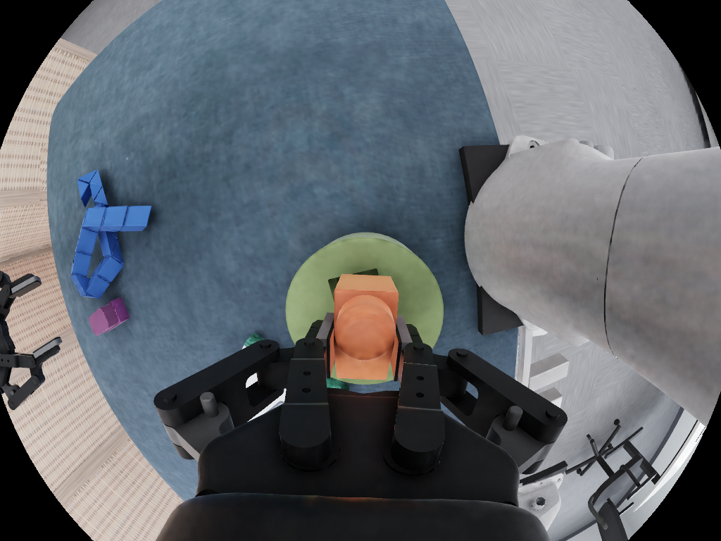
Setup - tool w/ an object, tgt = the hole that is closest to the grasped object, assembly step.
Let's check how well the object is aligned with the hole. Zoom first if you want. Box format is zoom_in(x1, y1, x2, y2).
zoom_in(250, 200, 460, 410)
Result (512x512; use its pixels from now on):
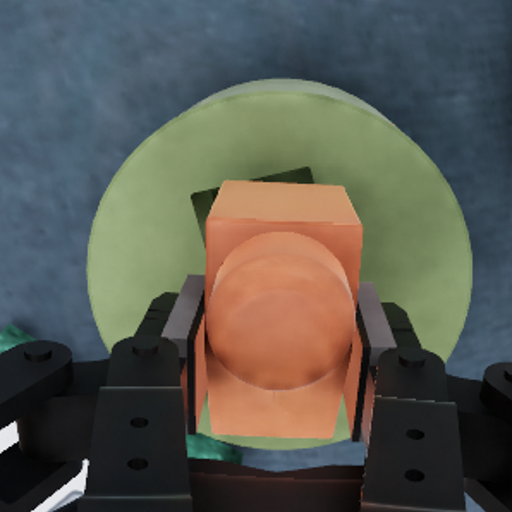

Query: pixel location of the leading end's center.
[279, 299]

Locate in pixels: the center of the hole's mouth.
[278, 290]

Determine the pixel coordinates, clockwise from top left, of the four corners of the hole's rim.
[189, 194], [309, 165], [359, 376], [250, 398]

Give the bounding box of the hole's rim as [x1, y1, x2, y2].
[189, 165, 359, 398]

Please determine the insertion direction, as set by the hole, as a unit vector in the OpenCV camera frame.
[0.04, -0.20, 0.98]

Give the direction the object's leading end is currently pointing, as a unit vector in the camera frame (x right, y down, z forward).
[0.03, -0.19, 0.98]

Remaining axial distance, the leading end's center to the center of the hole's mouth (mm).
11.0 mm

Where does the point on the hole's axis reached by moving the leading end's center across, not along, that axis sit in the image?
[277, 306]

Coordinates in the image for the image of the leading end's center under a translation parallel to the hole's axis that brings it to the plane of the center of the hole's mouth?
[280, 284]

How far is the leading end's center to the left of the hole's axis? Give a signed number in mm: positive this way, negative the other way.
-0.4

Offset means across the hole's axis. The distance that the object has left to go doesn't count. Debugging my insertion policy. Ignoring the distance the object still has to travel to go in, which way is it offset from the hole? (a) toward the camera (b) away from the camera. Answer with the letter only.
a

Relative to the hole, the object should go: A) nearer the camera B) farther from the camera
B

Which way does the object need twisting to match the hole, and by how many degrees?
Counterclockwise, 16°

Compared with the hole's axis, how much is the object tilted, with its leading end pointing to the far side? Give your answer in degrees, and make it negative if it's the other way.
1
